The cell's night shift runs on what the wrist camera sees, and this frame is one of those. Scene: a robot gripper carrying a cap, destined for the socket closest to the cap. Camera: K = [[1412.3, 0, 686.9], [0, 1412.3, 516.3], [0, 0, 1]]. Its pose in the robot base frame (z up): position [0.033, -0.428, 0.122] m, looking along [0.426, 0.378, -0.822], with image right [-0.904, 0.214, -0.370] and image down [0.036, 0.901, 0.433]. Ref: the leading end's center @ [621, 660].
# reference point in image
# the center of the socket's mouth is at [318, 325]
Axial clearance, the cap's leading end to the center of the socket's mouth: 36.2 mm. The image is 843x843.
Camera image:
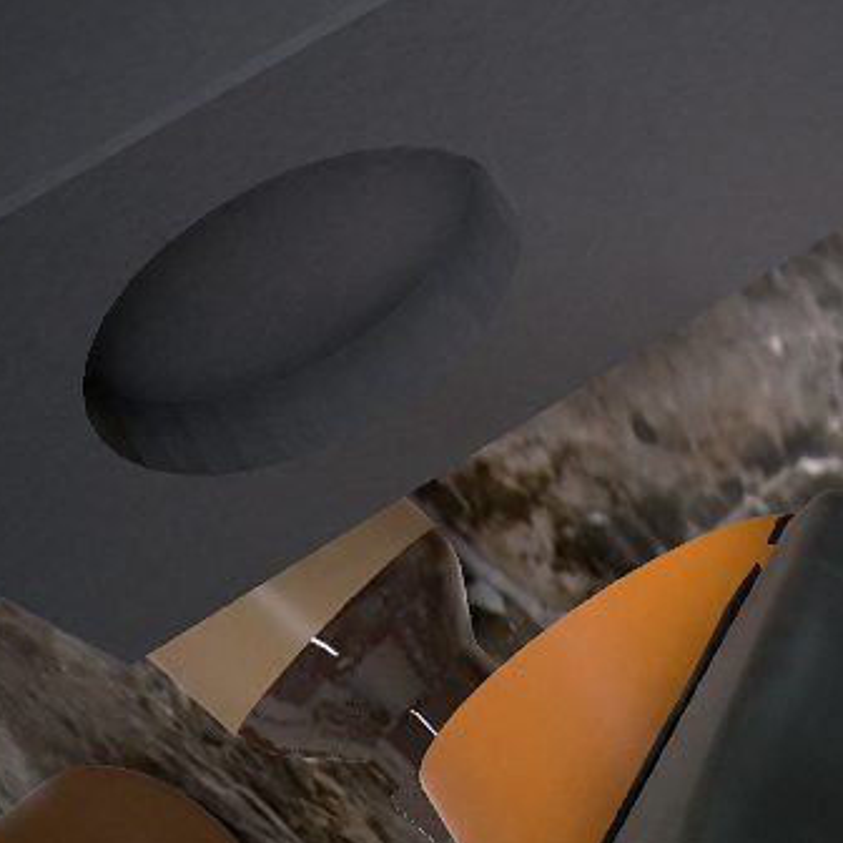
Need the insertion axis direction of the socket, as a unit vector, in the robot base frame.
[0.60, -0.70, -0.39]
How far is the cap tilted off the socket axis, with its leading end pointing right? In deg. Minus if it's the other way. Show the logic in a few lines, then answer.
Leading end at [621, 660]
10 mm back along its center line: [699, 774]
If it were straight, that would be at [697, 775]
The difference has a component of 2.5 px right
At about 14.37 px/mm, that's 2.5 / 14.37 = 0.2 mm
Its back end leans asin(0.2 / 10) = 1° that way, so its leading end points left
Answer: -1
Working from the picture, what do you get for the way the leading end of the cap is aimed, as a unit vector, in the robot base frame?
[0.61, -0.70, -0.38]
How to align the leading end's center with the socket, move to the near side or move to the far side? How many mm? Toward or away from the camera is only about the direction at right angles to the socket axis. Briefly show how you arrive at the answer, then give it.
Leading end at [621, 660], socket at [318, 325]
Gap along the axis ≈ 36.2 mm
Pushed straight in, it lands at [381, 294]
Its miss has a component of 6.0 px to the far side
Scale that way ≈ 6.95 px/mm
Offset = 6.0 / 6.95 = 0.9 mm
Answer: 0.9 mm to the near side
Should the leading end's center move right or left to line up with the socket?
Left
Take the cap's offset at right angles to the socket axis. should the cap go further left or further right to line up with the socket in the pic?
further left
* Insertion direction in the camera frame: [-0.55, -0.78, 0.31]
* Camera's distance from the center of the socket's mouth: 11.6 cm
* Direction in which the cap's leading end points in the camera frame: [-0.56, -0.77, 0.31]
